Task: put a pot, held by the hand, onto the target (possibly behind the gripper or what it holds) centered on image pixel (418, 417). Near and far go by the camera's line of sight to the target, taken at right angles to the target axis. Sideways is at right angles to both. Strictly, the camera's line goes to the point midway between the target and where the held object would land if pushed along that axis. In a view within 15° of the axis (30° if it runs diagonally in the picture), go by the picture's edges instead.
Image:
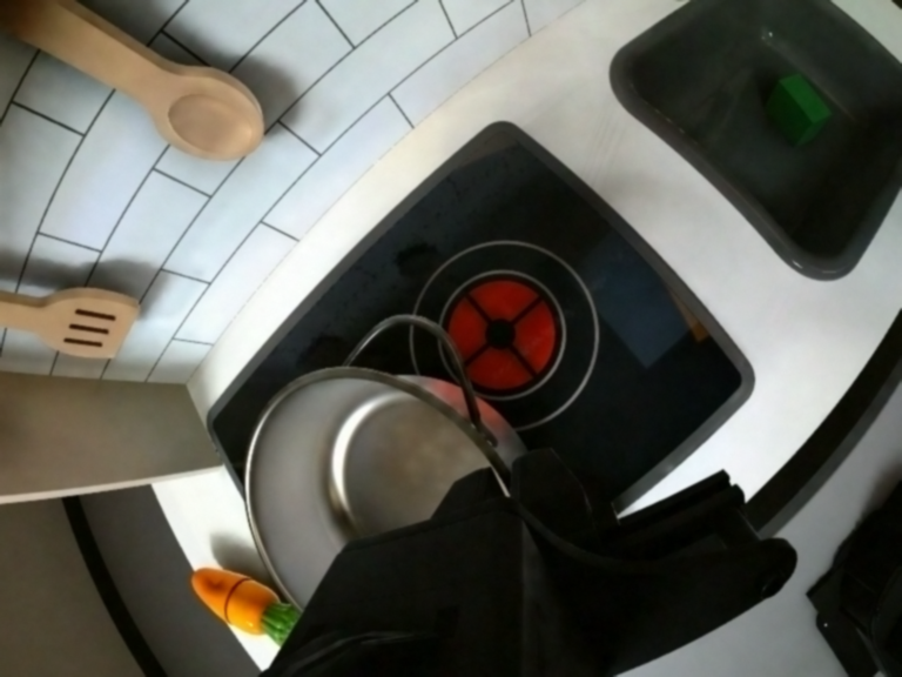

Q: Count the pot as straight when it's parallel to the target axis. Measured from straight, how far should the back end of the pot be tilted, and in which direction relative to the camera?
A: 6.8°, toward the camera
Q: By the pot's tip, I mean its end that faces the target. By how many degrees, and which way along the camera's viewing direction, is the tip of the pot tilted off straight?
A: 6.8° toward the camera
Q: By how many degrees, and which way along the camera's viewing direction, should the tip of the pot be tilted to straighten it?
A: 6.8° away from the camera
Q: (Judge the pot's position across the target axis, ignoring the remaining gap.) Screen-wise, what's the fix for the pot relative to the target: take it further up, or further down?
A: Take it further up on the screen.
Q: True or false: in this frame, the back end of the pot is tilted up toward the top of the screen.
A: False
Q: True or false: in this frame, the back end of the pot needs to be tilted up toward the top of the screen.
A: True
